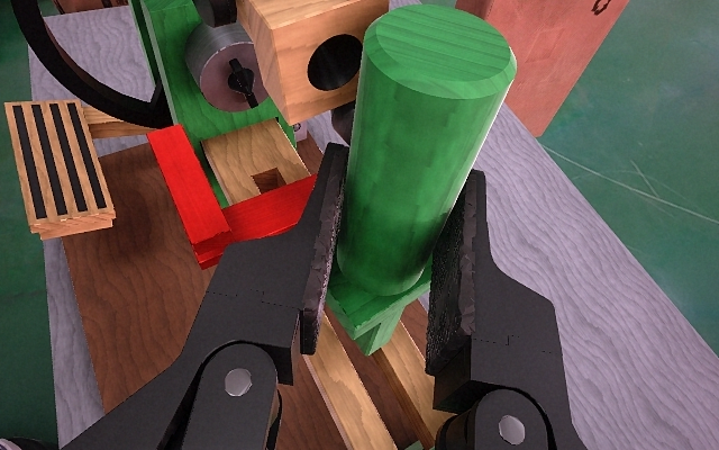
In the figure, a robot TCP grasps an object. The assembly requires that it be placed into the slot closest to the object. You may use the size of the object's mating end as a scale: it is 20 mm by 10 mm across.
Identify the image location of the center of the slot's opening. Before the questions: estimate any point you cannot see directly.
[351, 328]
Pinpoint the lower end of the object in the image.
[360, 325]
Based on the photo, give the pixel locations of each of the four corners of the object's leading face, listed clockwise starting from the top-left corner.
[331, 309], [355, 294], [390, 341], [366, 358]
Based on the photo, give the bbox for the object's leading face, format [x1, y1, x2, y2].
[331, 294, 390, 358]
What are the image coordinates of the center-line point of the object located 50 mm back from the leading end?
[384, 243]
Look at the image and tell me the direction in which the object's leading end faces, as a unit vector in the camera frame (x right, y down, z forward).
[-0.11, 0.58, 0.81]
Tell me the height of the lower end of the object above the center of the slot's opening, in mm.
3.3 mm
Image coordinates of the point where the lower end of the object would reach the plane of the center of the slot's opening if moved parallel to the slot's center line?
[359, 328]
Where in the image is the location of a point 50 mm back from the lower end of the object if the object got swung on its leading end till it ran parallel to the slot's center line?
[380, 255]
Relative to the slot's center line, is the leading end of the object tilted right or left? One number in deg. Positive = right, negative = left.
0
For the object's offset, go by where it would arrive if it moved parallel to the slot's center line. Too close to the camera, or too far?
Too far.
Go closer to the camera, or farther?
Closer.
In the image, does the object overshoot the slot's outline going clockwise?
No.
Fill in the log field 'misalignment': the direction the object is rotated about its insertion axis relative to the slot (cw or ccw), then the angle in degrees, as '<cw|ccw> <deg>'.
ccw 6
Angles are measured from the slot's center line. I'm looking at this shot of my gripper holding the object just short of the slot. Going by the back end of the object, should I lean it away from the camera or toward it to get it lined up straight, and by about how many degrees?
Toward the camera, 4°
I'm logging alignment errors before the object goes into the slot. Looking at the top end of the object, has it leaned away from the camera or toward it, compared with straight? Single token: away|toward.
away
